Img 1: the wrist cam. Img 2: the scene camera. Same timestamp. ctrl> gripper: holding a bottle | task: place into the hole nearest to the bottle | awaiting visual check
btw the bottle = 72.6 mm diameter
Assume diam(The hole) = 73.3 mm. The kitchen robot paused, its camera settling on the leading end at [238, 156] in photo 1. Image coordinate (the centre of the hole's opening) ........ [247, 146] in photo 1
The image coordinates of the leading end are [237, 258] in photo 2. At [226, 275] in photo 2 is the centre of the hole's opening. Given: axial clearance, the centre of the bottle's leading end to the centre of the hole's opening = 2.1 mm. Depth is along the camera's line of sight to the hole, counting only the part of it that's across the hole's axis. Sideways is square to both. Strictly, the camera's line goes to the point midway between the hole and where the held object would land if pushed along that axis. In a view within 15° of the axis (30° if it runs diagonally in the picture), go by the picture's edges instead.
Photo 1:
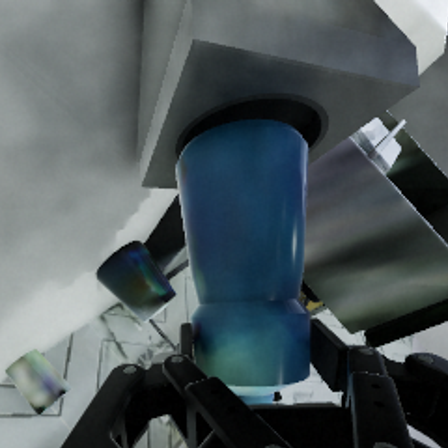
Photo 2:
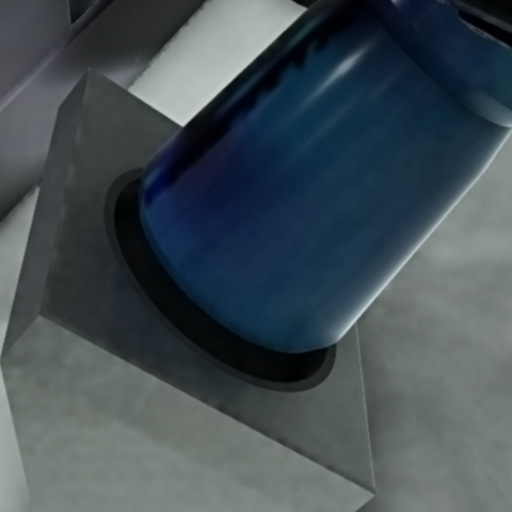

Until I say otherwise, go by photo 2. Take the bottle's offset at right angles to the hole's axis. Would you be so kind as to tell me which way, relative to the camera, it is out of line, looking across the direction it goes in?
Away from the camera
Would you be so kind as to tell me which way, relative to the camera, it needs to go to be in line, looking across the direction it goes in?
Toward the camera
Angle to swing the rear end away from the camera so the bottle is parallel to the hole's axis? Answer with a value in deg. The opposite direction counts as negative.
-1
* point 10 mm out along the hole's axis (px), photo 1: [249, 164]
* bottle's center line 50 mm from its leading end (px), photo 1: [243, 243]
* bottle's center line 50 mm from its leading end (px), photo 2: [353, 136]
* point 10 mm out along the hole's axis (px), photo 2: [248, 252]
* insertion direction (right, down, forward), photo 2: [-0.63, 0.61, 0.48]
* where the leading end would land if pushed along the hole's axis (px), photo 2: [232, 263]
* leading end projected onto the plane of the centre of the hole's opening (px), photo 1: [238, 152]
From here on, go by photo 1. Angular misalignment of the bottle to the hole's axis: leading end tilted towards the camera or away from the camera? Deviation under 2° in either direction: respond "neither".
neither
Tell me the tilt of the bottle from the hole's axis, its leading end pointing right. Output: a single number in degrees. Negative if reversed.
1
